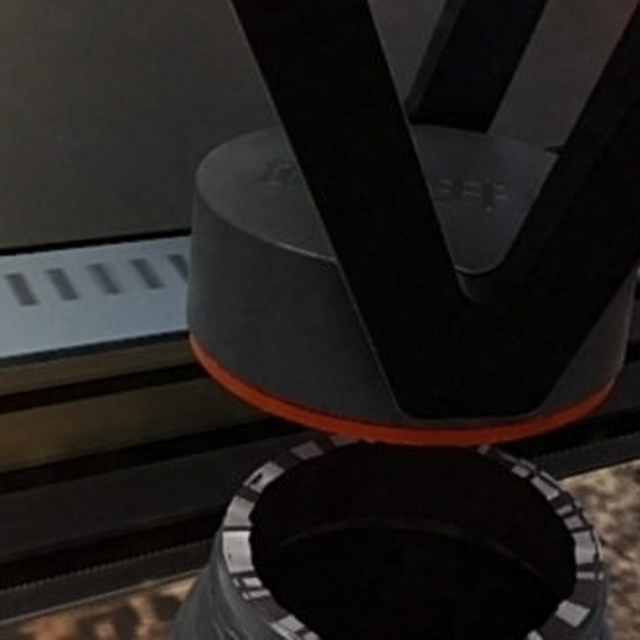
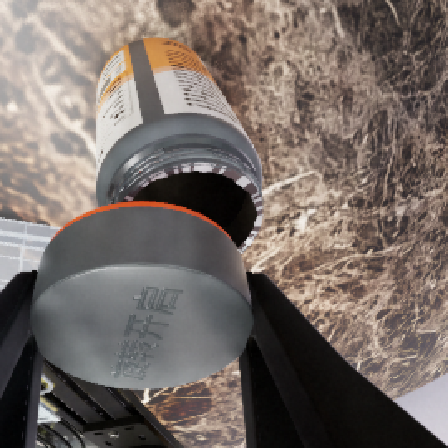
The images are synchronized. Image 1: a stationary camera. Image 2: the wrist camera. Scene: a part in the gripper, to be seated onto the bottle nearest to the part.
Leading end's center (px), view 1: [408, 338]
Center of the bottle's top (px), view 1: [417, 536]
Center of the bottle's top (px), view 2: [190, 226]
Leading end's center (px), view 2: [141, 277]
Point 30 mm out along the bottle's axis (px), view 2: [211, 311]
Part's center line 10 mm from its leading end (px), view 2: [141, 309]
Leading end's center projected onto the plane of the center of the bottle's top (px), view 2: [136, 232]
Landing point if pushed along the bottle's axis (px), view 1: [391, 457]
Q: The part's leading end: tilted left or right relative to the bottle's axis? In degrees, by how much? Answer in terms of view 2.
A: Right, 4.7°
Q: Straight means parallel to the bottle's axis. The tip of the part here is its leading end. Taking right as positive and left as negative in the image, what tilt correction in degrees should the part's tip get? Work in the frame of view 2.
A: -4.7°
